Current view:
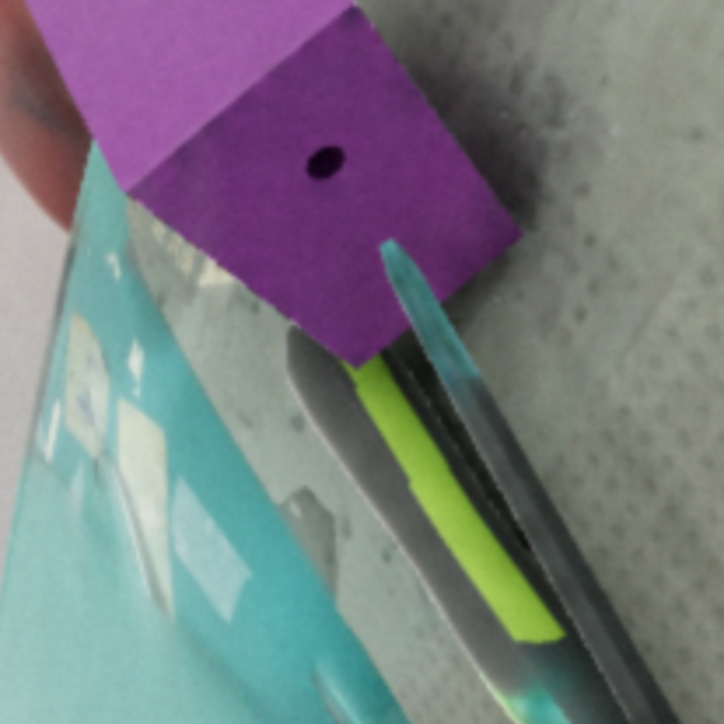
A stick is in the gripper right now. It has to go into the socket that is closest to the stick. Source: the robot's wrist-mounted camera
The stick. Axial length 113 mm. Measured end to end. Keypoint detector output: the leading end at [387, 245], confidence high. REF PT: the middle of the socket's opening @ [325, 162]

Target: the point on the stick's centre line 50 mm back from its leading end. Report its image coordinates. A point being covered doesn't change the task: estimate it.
[607, 640]
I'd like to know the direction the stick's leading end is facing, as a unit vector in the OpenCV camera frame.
[-0.44, -0.72, 0.54]
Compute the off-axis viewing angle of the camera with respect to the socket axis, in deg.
50 deg
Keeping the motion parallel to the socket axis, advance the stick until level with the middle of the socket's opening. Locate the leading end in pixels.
[346, 189]
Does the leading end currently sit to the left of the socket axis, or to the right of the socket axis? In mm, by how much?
Right, 0.1 mm
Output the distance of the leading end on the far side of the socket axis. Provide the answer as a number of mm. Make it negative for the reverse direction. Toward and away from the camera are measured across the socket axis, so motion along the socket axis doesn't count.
6.0
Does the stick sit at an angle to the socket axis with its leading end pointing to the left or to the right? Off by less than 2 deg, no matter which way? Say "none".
Right
